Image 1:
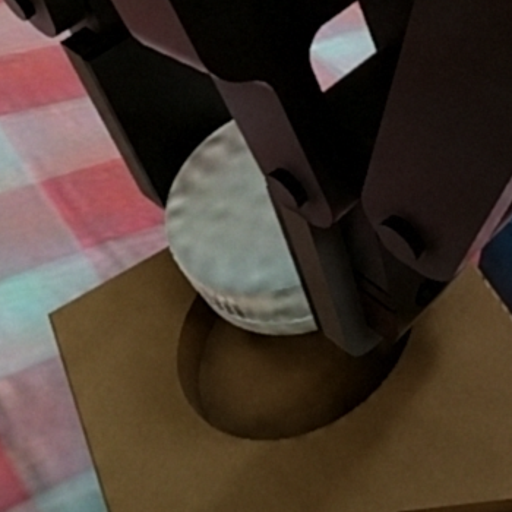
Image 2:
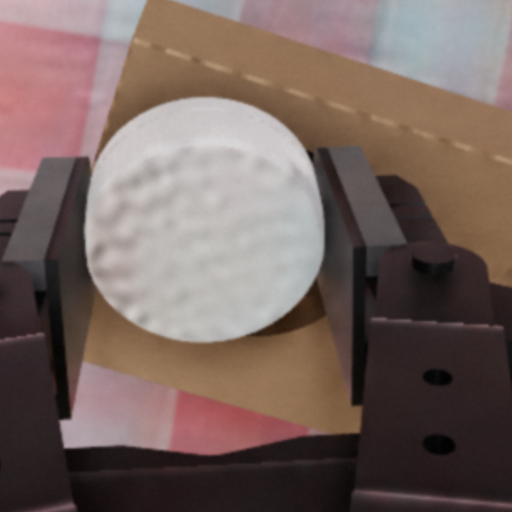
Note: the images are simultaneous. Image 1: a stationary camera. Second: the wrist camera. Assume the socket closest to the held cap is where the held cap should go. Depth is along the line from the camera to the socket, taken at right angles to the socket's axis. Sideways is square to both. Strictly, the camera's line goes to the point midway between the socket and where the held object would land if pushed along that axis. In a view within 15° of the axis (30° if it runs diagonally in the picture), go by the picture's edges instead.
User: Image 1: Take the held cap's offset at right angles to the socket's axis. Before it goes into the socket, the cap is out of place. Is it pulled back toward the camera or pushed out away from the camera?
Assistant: Pushed out

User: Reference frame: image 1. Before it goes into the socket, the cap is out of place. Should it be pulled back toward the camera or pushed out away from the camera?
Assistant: Pulled back

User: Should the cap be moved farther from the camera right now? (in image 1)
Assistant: No

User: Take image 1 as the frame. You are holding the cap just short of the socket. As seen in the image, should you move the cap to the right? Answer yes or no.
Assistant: No

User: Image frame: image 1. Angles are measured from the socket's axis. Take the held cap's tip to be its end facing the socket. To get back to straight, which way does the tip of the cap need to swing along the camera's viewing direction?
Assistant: Toward the camera

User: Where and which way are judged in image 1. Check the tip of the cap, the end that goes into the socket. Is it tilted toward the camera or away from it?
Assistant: Away from it
